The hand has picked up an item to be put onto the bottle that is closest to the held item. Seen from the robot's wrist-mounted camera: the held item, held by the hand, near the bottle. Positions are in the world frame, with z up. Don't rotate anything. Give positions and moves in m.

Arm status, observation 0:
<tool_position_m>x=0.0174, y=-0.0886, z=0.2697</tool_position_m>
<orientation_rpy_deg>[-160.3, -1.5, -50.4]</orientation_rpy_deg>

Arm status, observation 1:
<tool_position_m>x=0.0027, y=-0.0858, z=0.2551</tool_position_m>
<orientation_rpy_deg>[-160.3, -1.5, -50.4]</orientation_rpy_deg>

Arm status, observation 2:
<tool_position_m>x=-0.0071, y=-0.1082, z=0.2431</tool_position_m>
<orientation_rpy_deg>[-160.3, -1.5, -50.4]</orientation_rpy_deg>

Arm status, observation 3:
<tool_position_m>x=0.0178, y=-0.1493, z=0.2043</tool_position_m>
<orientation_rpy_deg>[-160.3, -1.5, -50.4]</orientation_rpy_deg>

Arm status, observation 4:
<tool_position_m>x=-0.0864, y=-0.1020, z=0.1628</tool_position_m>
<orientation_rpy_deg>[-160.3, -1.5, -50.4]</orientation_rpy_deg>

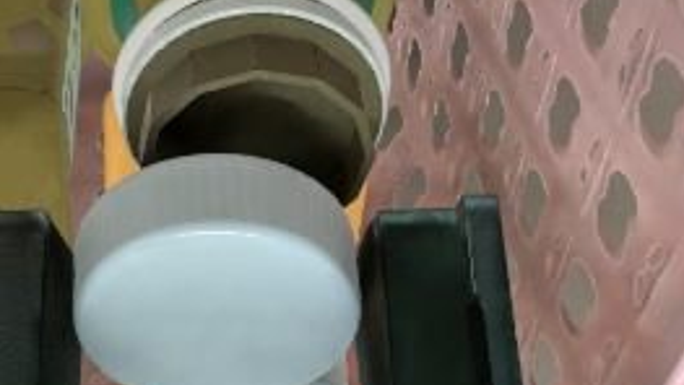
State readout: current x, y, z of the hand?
x=-0.0864, y=-0.1020, z=0.1628

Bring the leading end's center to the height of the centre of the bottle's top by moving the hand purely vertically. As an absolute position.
x=-0.0864, y=-0.1020, z=0.1517
